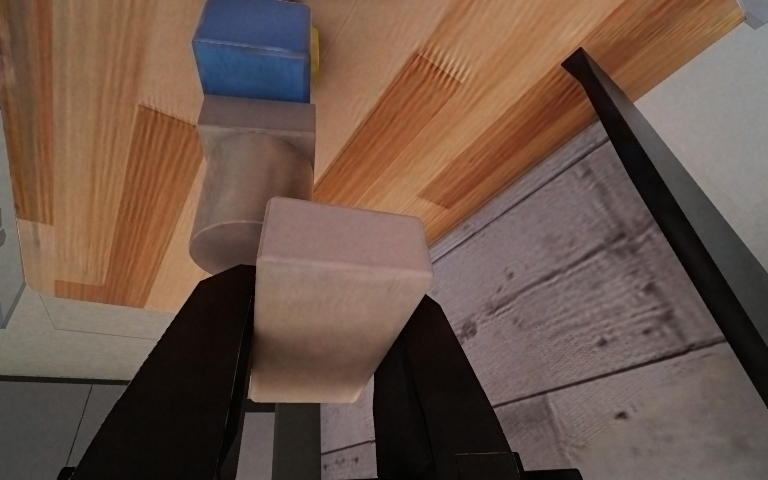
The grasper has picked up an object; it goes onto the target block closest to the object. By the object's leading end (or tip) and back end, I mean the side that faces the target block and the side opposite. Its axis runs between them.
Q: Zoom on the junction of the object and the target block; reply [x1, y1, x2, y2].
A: [30, 40, 470, 480]
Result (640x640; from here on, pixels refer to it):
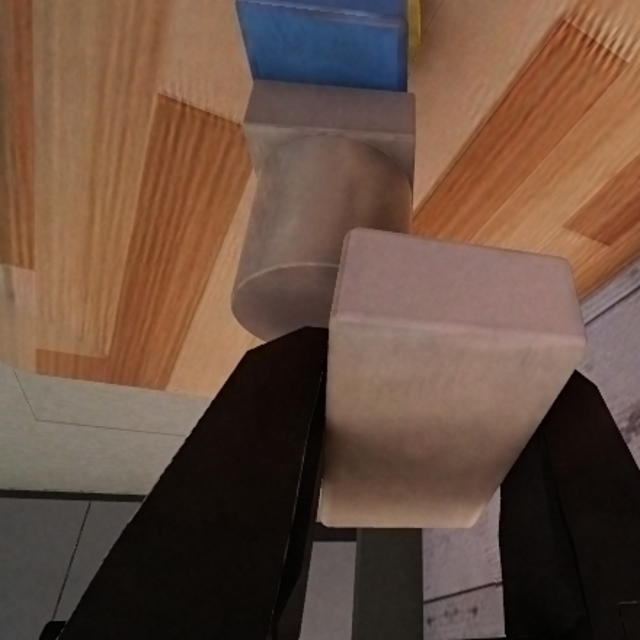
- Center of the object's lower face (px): [427, 370]
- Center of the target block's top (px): [325, 316]
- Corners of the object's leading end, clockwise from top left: [346, 219], [573, 252], [472, 454], [331, 448]
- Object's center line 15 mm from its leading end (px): [425, 456]
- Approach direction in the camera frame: [-0.11, -0.82, 0.56]
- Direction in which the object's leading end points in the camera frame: [-0.08, -0.75, 0.66]

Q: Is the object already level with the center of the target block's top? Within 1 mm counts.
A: No

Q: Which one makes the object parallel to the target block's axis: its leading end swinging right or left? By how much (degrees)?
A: Left, 2.9 degrees

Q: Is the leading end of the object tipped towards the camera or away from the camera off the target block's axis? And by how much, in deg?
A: Away, 6.6 degrees

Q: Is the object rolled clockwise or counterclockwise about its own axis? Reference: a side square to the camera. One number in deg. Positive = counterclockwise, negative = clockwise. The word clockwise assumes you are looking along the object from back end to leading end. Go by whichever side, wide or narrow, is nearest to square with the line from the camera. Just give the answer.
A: -8.2
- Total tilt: 7.2 degrees
